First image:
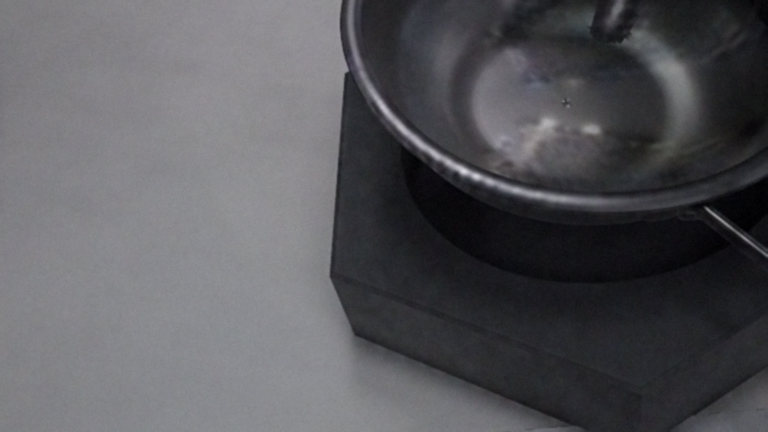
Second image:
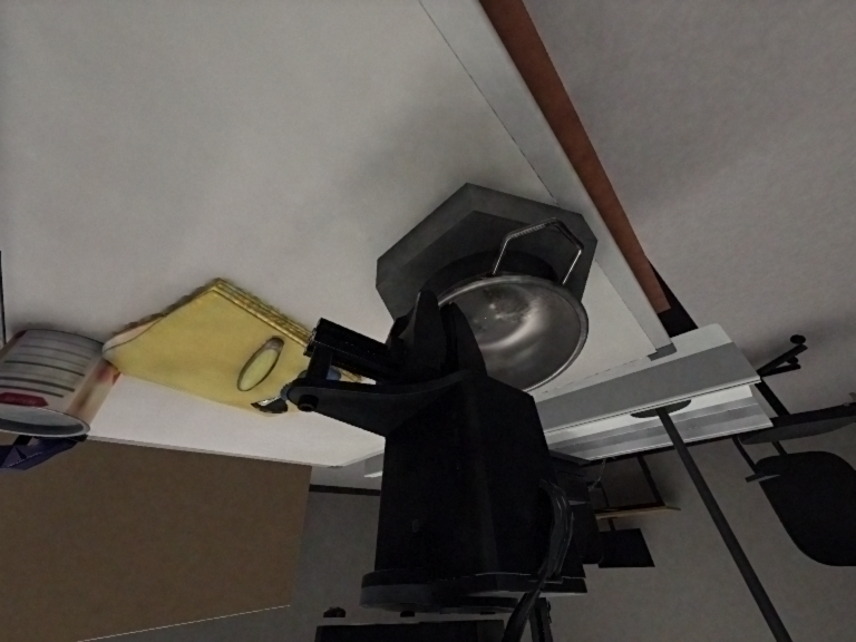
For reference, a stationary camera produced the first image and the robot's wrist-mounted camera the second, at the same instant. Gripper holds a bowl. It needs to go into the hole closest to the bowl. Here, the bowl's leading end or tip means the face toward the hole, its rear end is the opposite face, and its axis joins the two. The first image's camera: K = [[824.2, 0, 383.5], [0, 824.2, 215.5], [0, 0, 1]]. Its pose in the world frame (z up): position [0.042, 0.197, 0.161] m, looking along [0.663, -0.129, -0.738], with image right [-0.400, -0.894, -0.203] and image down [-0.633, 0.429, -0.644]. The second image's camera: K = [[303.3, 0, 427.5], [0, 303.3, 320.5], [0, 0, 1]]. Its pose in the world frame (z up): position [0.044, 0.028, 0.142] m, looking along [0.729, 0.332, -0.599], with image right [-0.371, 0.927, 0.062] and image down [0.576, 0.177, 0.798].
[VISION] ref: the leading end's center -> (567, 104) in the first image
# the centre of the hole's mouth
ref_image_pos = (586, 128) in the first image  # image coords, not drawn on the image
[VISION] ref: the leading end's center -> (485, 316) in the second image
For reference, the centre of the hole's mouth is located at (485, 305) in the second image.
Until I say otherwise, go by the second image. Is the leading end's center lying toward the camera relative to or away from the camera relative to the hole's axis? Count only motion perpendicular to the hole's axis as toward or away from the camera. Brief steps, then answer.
The second image: leading end at (485, 316), hole at (485, 305)
The first image: leading end at (567, 104), hole at (586, 128)
Let g be the gap along the axis, d the offset away from the second image's camera, and s the offset to the right in the second image
s ≈ -1.6 mm
In the second image it looks 6.7 mm out along the axis: 0.79 g + 0.62 d = 6.7
In the first image it looks -4.1 mm across the axis (right is positive): -0.94 d - 0.34 s = -4.1
Solving: g = 4.6 mm, d = 4.9 mm
=> Away

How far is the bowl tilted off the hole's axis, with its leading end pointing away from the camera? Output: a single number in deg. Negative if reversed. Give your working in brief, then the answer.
If it were straight, the bowl would be seen about 54° from end-on
It's seen about 44° from end-on
Its rear end leans 54 - 44 = 10° toward the camera, so its leading end points away from the camera
=> 10

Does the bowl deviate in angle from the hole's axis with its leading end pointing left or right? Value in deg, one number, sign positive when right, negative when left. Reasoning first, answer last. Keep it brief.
Leading end at (485, 316)
20 mm back along its center line: (492, 339)
If it were straight, that would be at (491, 343)
The difference has a component of 1.5 px right
At about 1.76 px/mm, that's 1.5 / 1.76 = 0.9 mm
Its rear end leans asin(0.9 / 20) = 3° that way, so its leading end points left
=> -3

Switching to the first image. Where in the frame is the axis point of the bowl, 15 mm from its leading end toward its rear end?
(575, 58)

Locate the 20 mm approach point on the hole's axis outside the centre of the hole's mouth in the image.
(584, 60)

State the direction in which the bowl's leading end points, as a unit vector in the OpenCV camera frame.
[0.06, 0.56, 0.83]

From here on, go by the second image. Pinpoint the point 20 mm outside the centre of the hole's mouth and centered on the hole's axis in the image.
(492, 332)

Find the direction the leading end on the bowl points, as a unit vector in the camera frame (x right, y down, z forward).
[-0.05, -0.67, 0.74]

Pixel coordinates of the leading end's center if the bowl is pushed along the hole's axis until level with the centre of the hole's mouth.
(484, 310)

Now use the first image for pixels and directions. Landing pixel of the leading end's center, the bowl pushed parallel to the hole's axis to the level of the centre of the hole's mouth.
(567, 119)
